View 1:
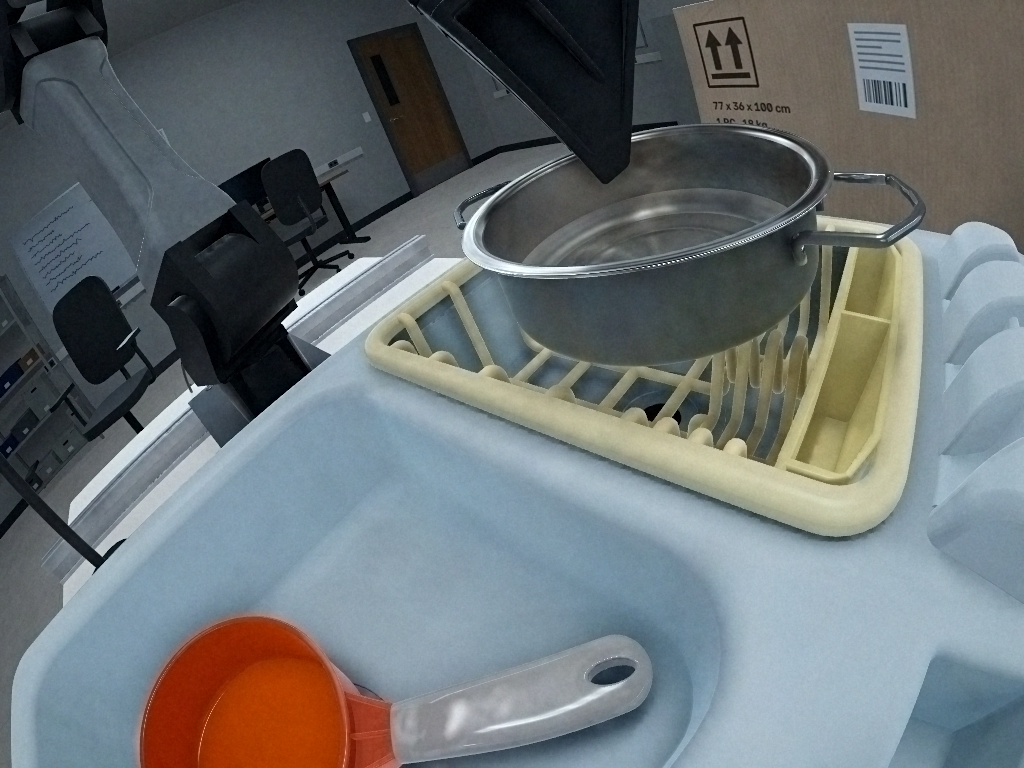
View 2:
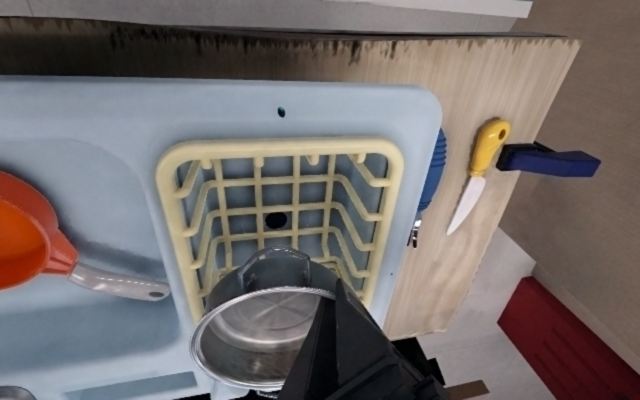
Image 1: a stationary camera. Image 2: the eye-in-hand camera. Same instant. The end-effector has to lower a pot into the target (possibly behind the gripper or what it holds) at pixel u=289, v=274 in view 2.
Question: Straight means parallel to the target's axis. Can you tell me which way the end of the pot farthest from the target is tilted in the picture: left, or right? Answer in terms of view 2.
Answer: Left

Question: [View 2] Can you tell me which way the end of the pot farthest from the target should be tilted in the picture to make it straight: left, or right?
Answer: Right

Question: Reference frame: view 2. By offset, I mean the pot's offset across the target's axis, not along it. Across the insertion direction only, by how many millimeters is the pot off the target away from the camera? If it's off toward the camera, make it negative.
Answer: +15.9 mm

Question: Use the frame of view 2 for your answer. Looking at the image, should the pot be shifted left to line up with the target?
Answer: No
